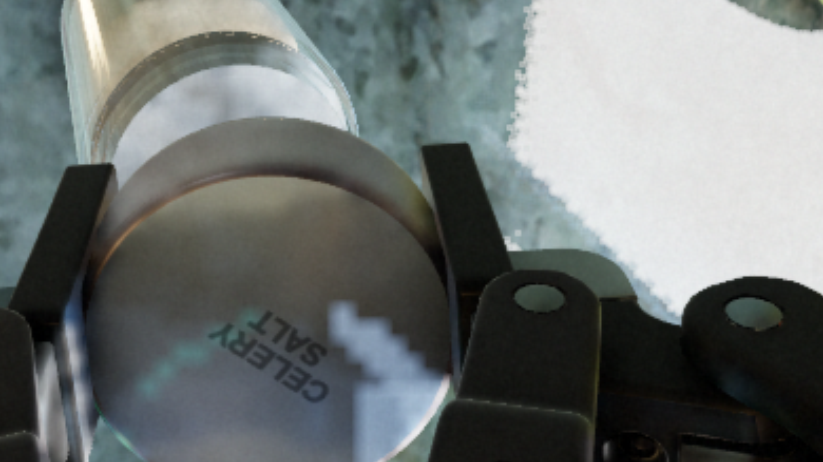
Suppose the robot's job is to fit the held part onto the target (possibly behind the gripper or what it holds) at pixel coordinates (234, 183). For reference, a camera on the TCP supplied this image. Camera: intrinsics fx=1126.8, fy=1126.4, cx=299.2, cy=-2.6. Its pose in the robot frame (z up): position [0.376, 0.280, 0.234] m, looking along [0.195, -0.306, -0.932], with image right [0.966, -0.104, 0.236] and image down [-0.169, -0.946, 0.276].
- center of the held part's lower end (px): [268, 278]
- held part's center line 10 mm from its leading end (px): [267, 322]
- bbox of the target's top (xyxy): [96, 54, 363, 304]
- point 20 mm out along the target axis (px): [262, 248]
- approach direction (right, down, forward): [-0.24, -0.28, 0.93]
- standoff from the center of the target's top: 24.7 mm
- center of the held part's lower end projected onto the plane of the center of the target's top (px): [233, 194]
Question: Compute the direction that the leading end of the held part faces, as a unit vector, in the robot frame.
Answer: [0.22, -0.02, -0.97]
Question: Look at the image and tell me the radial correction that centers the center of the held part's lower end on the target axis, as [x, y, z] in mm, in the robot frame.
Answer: [0.3, 1.7, 0.0]
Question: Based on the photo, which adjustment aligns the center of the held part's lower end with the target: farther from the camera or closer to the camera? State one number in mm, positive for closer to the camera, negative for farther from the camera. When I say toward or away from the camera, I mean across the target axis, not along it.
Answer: 1.6
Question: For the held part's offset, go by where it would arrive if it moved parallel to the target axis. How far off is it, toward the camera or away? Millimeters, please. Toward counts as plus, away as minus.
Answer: -1.6 mm
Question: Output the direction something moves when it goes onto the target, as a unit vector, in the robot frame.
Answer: [0.00, 0.00, -1.00]
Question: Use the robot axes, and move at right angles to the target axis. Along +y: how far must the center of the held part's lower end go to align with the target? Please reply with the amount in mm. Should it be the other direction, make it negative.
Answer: 1.7
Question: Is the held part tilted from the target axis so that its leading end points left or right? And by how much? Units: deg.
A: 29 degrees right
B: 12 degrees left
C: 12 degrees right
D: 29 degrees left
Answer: C
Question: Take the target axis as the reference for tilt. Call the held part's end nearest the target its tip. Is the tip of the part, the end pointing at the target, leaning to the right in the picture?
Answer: Yes
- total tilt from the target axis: 13 degrees
